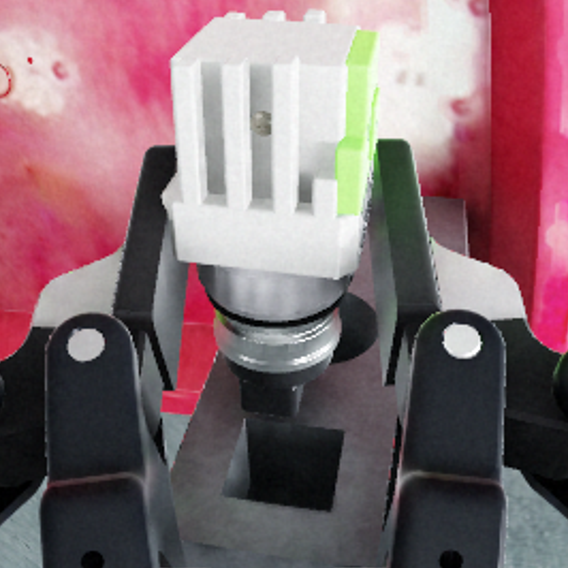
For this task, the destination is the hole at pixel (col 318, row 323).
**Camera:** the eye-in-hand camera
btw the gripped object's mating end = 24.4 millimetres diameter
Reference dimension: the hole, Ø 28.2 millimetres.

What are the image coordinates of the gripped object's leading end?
(278, 380)
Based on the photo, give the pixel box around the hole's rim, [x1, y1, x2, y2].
[257, 287, 379, 364]
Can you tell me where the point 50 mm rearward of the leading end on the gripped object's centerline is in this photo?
(274, 162)
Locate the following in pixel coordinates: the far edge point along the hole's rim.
(317, 287)
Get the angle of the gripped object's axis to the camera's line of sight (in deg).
45 degrees
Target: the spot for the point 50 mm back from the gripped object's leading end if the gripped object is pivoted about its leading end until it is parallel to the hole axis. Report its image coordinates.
(274, 159)
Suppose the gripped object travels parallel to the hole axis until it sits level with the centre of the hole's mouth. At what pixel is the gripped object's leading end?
(278, 388)
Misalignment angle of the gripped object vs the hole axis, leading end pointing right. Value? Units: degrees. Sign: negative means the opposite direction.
0
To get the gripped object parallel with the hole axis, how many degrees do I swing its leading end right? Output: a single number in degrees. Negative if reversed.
0
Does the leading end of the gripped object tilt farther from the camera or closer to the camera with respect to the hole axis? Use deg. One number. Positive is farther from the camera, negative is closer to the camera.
1
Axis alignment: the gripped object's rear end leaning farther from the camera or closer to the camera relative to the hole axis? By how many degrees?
closer, 1 degree
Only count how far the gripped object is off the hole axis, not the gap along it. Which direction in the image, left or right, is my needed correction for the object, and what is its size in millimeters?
Right, 9 mm
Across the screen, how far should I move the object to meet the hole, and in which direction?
9 mm to the right
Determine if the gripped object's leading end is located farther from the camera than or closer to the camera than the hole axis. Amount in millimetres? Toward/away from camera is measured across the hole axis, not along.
closer, 21 mm
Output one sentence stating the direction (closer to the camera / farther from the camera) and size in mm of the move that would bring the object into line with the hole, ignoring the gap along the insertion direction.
Move it 21 mm farther from the camera.
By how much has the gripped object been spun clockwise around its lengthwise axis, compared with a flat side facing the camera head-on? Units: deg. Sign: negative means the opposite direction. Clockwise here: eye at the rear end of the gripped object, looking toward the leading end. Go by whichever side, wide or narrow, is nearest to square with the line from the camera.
12
